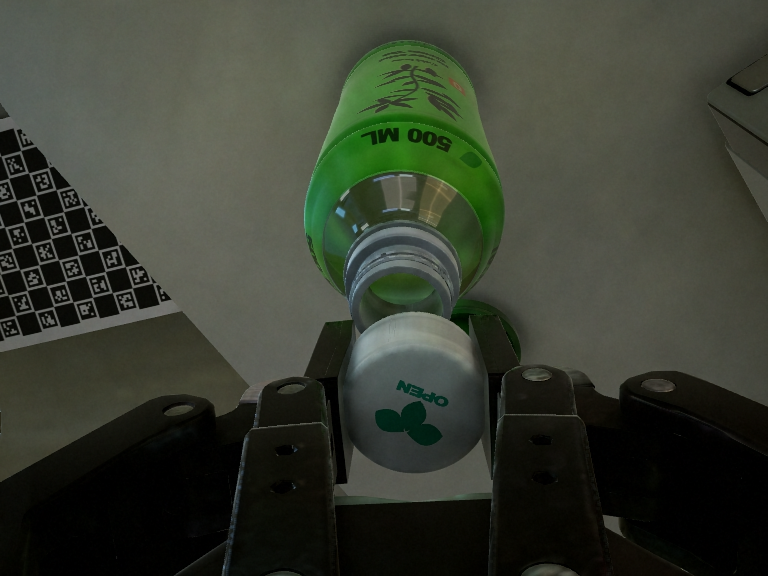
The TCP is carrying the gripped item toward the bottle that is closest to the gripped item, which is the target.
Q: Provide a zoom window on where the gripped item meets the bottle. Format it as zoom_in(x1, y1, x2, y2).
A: zoom_in(250, 190, 530, 470)
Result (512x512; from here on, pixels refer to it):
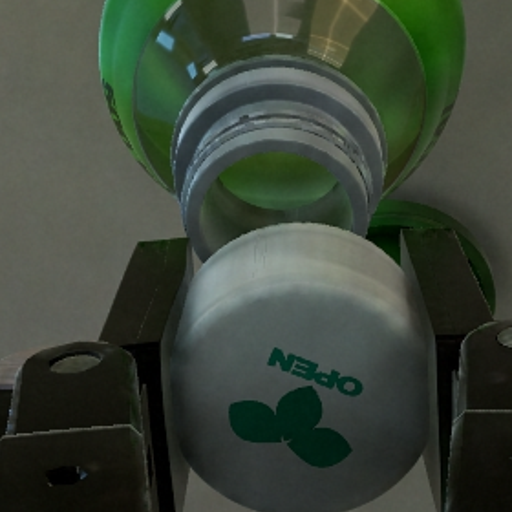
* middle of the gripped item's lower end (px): [300, 334]
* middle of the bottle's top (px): [276, 220]
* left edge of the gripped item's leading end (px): [175, 332]
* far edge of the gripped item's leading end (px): [297, 444]
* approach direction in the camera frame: [0.04, -0.48, 0.88]
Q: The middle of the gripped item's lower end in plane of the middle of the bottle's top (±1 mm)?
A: no
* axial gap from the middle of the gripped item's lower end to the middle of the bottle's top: 27 mm
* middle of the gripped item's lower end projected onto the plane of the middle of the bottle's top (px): [300, 222]
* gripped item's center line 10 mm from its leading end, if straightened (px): [300, 386]
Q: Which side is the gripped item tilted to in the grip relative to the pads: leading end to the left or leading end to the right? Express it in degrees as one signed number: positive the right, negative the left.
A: 0
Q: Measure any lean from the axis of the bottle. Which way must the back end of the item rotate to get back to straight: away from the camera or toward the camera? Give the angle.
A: Away from the camera, 9°
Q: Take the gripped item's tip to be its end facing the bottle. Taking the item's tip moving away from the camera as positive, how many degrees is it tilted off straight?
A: 9°
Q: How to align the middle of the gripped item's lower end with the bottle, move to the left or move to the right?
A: left
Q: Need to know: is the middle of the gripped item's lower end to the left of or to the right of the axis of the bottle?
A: right
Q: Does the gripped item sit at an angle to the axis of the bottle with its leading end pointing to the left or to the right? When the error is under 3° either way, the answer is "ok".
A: ok
